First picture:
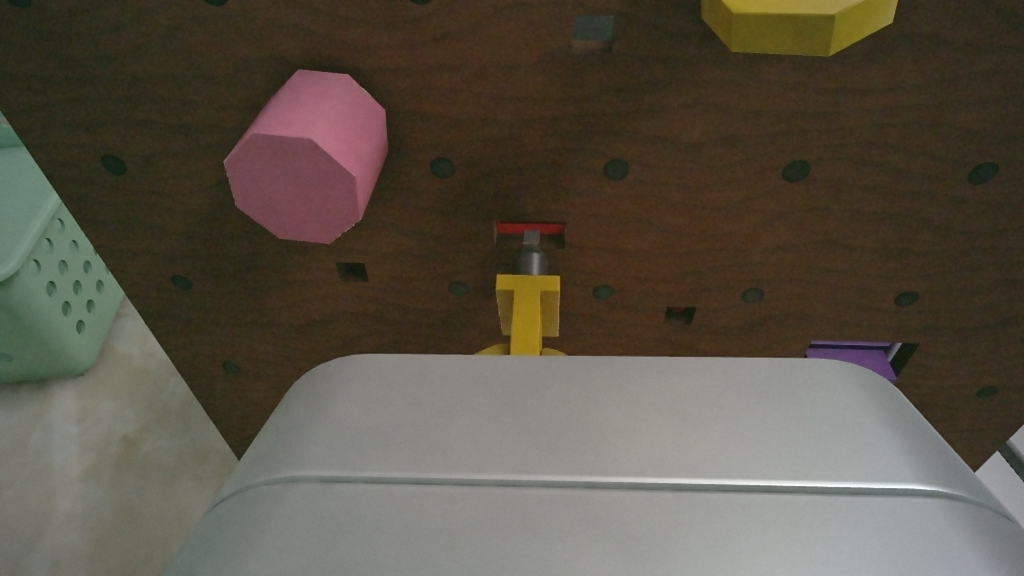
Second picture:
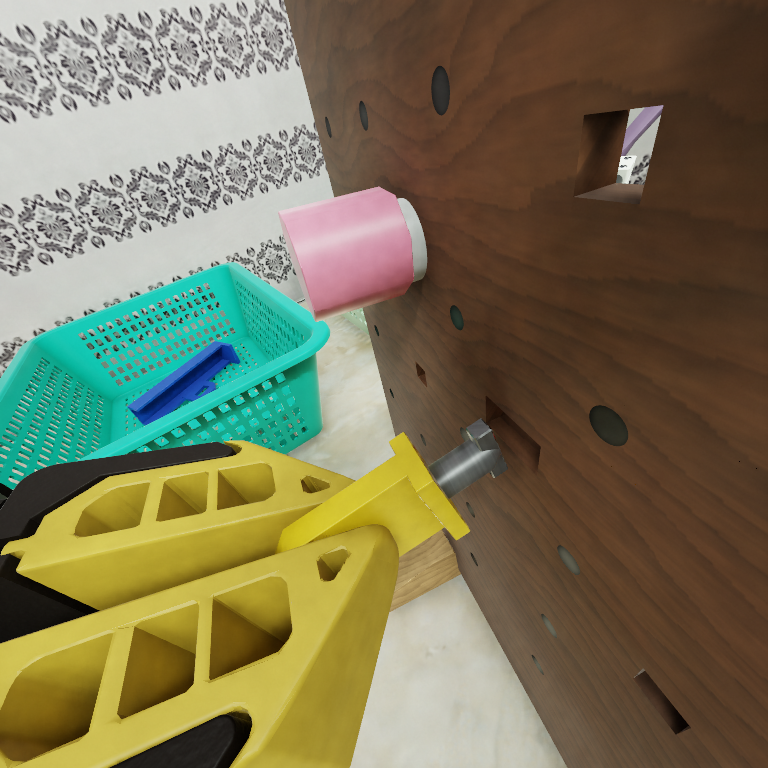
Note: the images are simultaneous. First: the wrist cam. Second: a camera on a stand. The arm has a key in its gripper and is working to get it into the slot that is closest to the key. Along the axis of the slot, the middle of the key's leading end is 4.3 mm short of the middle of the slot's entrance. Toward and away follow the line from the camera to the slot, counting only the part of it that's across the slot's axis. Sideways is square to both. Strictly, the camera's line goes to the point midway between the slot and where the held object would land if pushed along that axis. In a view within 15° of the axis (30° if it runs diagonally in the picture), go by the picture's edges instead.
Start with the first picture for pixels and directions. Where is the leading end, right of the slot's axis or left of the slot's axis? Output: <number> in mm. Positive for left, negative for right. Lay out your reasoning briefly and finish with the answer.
Leading end at (532, 247), slot at (529, 234)
Gap along the axis ≈ 4.3 mm
Pushed straight in, it lands at (532, 236)
Its miss has a component of 3.2 px right
Scale that way ≈ 3.94 px/mm
Offset = 3.2 / 3.94 = 0.8 mm
Final answer: -0.8
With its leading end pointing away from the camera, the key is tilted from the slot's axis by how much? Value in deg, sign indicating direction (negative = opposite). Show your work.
If it were straight, the key would be seen about 42° from end-on
It's seen about 57° from end-on
Its tail end leans 57 - 42 = 15° away from the camera, so its leading end points toward the camera
Final answer: -15
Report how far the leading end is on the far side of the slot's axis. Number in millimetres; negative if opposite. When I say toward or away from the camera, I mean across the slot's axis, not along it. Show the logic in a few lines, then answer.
The first picture: leading end at (532, 247), slot at (529, 234)
The second picture: leading end at (495, 444), slot at (510, 433)
Let g be the gap along the axis, d the offset away from the first picture's camera, and s the offset to the right in the first picture
s ≈ 0.8 mm
In the first picture it looks 3.1 mm out along the axis: 0.65 g + 0.76 d = 3.1
In the second picture it looks 3.8 mm out along the axis: 0.91 g + 0.36 d - 0.23 s = 3.8
Solving: g = 4.2 mm, d = 0.5 mm
Final answer: 0.5
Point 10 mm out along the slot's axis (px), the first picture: (527, 261)
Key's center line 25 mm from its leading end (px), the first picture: (527, 339)
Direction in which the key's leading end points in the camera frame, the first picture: [0.06, -0.87, 0.48]
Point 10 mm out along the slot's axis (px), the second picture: (470, 451)
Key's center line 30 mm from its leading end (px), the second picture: (379, 521)
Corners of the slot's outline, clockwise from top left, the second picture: (485, 395), (541, 447), (537, 475), (486, 422)
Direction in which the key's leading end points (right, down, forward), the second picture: [0.83, -0.55, 0.00]
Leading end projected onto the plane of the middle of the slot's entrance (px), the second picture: (512, 436)
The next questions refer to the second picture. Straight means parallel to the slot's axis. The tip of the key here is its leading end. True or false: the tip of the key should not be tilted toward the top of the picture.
True
